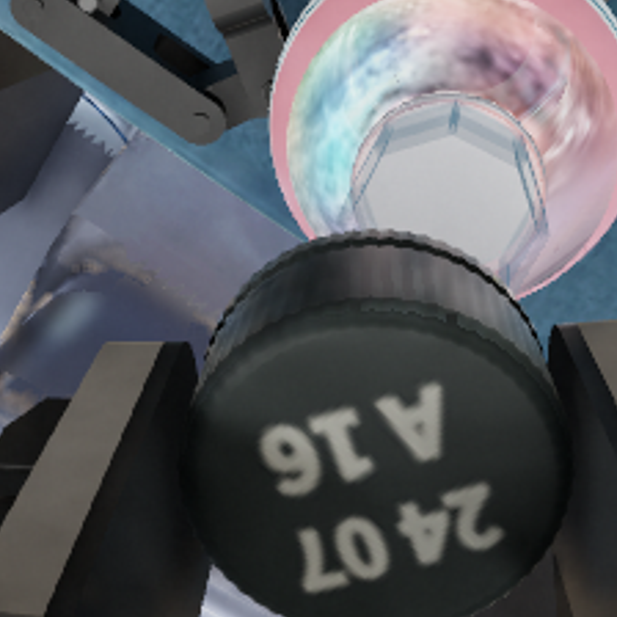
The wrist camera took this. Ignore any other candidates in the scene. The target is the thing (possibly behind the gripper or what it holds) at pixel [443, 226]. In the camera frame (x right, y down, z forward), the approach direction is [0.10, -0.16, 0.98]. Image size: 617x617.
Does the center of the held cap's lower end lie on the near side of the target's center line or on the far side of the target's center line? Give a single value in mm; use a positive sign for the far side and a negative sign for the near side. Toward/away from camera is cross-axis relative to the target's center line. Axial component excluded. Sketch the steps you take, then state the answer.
Leading end at (374, 390), target at (443, 226)
Gap along the axis ≈ 34.2 mm
Pushed straight on, it lands at (404, 261)
Its miss has a component of 41.2 px to the far side
Scale that way ≈ 7.67 px/mm
Offset = 41.2 / 7.67 = 5.4 mm
=> 5.4
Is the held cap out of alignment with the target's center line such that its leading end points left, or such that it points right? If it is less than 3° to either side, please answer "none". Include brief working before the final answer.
Leading end at (374, 390)
10 mm back along its center line: (375, 440)
If it were straight, that would be at (361, 446)
The difference has a component of 12.7 px right
At about 12.25 px/mm, that's 12.7 / 12.25 = 1.0 mm
Its tail end leans asin(1.0 / 10) = 6° that way, so its leading end points left
=> left
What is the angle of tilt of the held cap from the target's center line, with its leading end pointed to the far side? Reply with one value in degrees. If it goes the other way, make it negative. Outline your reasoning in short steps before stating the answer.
If it were straight, the held cap would be seen about 29° from end-on
It's seen about 25° from end-on
Its tail end leans 29 - 25 = 4° to the near side, so its leading end points to the far side
=> 4
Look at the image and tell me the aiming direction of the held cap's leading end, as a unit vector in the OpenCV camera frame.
[-0.02, -0.10, 0.99]
